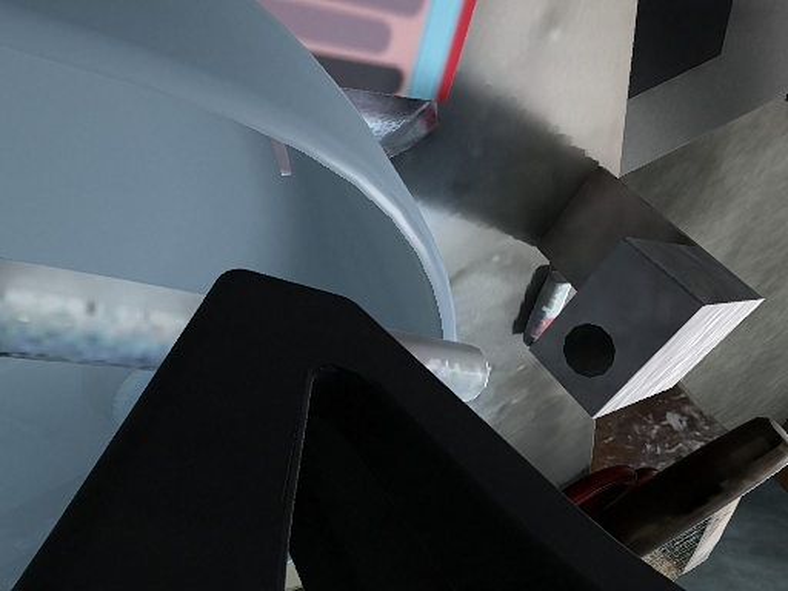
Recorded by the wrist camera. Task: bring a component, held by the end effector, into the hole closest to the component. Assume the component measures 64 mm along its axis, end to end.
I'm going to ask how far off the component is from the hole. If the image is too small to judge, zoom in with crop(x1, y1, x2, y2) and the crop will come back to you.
crop(400, 240, 740, 580)
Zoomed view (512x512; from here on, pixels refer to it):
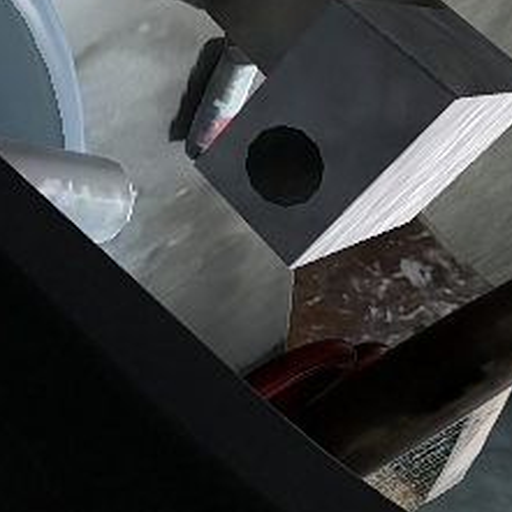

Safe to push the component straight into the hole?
No. Tilt the component's back end 13° toward the bottom of the picture and 7° toward the viewer, pivoting on its leading end. Then guide it straight in.

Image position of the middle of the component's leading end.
(110, 201)

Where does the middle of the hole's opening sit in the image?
(283, 166)

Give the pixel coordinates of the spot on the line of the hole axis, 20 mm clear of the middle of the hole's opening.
(195, 183)

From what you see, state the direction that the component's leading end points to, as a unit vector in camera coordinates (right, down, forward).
[0.78, 0.18, 0.59]

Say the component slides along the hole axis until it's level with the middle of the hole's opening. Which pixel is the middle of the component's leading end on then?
(282, 166)

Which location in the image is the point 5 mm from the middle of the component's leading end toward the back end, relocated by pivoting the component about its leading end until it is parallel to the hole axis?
(75, 208)
